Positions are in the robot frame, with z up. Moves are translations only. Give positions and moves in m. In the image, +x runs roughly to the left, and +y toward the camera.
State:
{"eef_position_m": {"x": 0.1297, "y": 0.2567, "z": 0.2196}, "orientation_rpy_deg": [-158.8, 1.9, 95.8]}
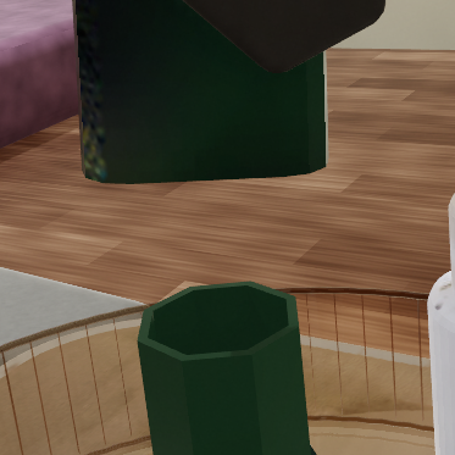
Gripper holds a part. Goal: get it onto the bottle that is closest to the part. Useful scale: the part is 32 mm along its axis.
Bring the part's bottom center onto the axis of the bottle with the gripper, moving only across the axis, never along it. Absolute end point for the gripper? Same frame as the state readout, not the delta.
{"x": 0.1302, "y": 0.2487, "z": 0.2196}
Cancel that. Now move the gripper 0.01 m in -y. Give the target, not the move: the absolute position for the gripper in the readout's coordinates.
{"x": 0.1297, "y": 0.2467, "z": 0.2196}
